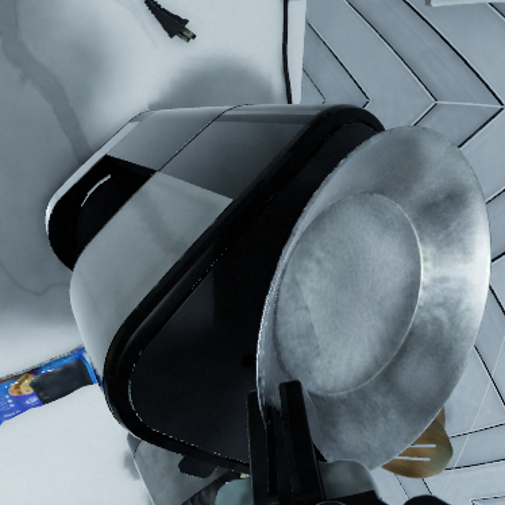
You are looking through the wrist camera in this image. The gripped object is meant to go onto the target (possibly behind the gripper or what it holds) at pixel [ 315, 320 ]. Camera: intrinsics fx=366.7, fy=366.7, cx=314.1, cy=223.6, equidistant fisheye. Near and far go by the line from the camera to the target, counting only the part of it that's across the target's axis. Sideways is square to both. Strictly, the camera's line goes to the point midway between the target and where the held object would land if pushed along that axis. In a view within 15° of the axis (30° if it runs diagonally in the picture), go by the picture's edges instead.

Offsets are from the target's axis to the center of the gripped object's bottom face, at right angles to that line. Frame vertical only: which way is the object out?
Toward the top
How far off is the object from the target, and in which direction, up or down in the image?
16.7 mm up
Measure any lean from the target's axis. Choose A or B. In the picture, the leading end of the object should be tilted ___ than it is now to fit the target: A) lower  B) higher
B
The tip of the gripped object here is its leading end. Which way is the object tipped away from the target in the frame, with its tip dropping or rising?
dropping
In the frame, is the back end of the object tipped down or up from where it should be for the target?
up
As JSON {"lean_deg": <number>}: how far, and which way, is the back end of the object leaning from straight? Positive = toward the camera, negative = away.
{"lean_deg": 7}
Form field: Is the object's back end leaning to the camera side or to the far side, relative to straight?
The back end leans 7° to the camera side.
